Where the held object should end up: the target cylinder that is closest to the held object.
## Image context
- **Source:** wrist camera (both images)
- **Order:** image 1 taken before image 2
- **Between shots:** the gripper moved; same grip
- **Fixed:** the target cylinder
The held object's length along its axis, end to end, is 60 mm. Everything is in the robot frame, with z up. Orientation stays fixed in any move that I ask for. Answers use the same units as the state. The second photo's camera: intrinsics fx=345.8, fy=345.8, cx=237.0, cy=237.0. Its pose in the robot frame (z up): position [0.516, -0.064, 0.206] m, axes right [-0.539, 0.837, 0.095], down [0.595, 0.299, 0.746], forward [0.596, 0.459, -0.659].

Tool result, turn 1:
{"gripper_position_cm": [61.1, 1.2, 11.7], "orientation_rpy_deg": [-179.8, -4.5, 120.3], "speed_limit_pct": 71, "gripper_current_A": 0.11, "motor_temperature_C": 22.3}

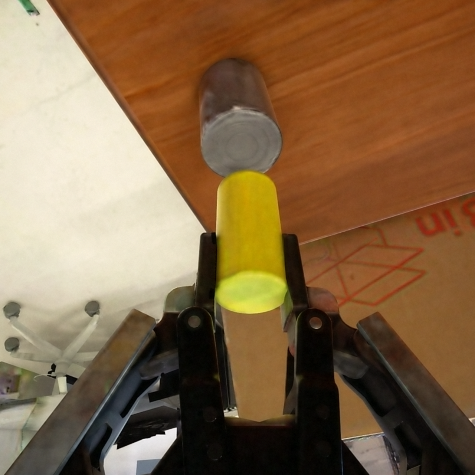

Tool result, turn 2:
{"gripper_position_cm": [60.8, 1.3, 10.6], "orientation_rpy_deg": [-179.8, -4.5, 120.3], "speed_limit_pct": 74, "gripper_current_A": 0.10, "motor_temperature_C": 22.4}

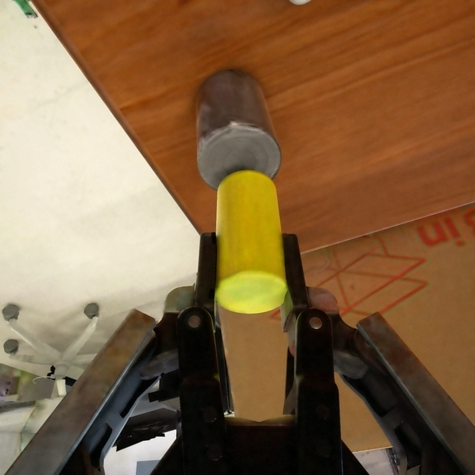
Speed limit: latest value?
74%
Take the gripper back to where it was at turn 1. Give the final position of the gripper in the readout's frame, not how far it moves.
[61.1, 1.2, 11.7]
